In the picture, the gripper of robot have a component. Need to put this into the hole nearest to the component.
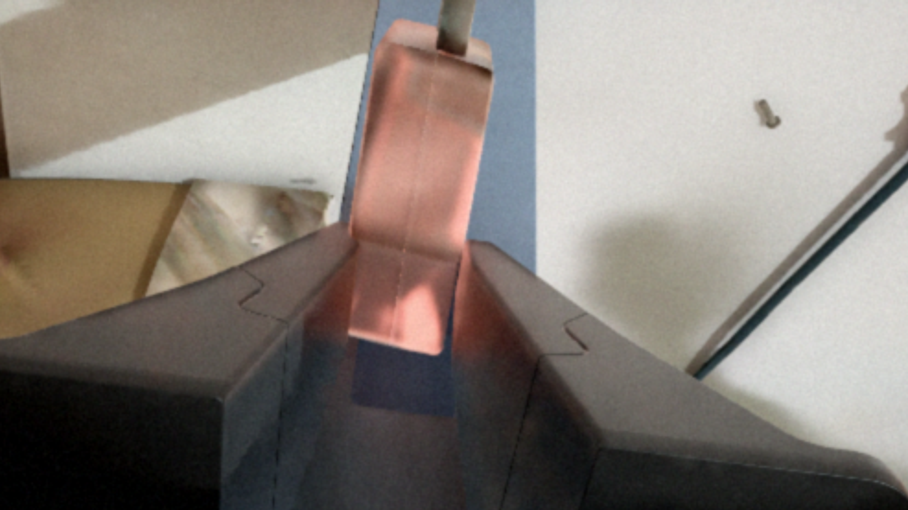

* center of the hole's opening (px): [421, 322]
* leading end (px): [394, 323]
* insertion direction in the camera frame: [-0.17, 0.67, 0.73]
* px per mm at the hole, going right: 6.2
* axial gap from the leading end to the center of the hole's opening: 0.48 cm
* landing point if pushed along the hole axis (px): [390, 342]

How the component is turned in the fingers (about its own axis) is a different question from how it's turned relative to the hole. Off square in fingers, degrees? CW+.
+2°

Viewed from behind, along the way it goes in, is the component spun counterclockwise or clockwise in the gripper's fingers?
clockwise

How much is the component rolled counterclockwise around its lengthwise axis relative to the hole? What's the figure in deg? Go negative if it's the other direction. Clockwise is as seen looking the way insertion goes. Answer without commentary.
-3

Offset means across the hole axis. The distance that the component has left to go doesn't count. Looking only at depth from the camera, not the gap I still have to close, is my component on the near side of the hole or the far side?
It's on the near side.

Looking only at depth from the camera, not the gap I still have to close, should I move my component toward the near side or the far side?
Toward the far side.

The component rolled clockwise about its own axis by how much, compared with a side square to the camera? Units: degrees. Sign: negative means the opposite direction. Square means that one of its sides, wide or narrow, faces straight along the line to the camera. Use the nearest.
0

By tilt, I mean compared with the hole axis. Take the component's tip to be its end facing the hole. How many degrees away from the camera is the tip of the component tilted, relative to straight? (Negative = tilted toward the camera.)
-28°
